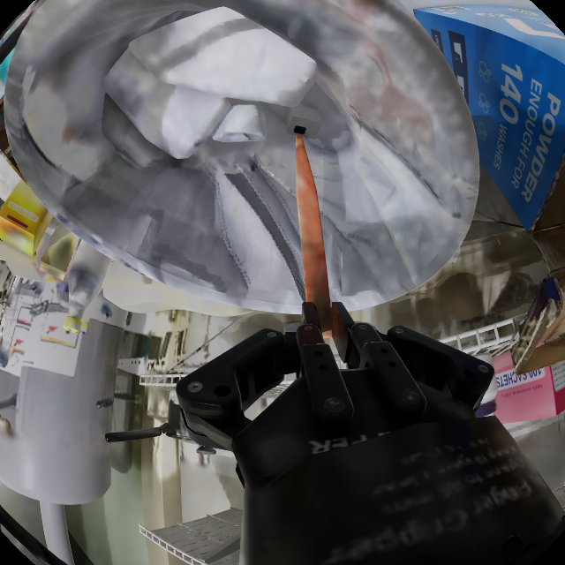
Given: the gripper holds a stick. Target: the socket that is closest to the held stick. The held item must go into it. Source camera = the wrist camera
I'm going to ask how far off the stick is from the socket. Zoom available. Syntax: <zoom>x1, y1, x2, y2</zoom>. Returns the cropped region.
<zoom>240, 90, 340, 190</zoom>
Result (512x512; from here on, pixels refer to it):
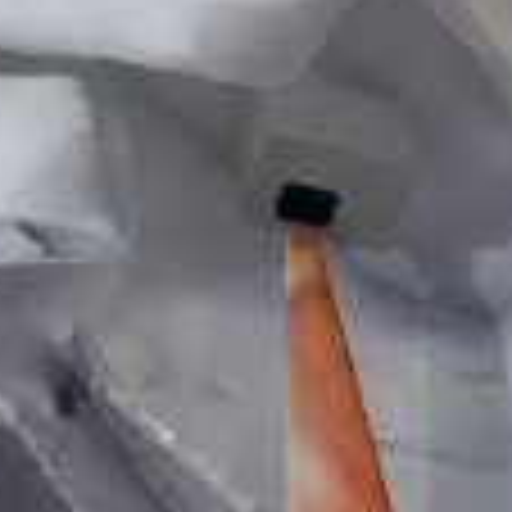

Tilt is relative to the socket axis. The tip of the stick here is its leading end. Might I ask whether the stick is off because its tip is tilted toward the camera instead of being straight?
Yes

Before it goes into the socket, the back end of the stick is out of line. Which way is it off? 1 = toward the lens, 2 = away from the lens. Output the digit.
2

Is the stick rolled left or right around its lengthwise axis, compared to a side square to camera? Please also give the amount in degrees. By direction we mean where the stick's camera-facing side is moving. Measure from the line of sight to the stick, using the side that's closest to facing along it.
Unclear from this view: probably between 2 deg left and 27 deg right. I'd look again from closer, or from another side.

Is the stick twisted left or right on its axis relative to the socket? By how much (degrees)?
Can't tell exactly from this view: somewhere between 36 deg left and 8 deg left. A closer look or another angle would help.

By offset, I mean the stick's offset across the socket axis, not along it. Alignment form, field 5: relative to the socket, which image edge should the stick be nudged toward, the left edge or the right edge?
Right edge

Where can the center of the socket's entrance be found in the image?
x=306, y=205

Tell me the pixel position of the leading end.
x=300, y=237

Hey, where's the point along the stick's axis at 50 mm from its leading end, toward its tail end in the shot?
x=321, y=393

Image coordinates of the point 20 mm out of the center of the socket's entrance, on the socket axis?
x=313, y=248

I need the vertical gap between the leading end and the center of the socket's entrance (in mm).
15.0 mm

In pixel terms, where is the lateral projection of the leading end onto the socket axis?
x=311, y=237

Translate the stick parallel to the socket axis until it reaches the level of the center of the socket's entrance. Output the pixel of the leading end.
x=295, y=206

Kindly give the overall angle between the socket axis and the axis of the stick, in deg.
7 deg
